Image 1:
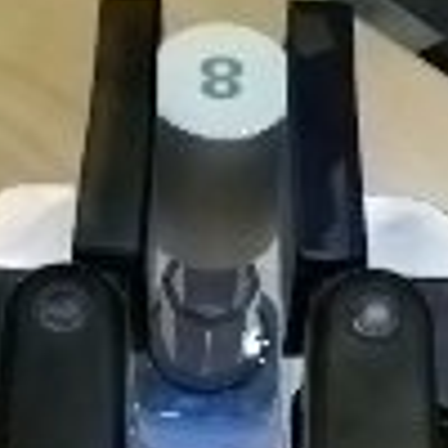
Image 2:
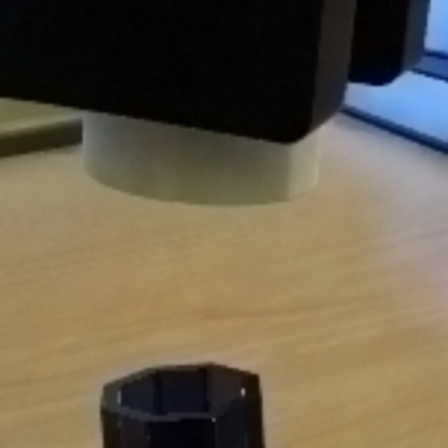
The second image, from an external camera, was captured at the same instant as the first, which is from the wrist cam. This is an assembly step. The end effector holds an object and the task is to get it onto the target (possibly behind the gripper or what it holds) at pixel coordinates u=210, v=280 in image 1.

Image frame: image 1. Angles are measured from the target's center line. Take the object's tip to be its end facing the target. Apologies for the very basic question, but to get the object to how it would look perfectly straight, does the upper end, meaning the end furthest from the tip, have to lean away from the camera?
No
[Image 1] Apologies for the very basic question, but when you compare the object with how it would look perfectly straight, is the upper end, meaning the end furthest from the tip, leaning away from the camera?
Yes
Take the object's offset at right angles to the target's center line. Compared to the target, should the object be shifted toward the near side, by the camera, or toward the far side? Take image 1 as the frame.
Toward the near side, 3 mm.
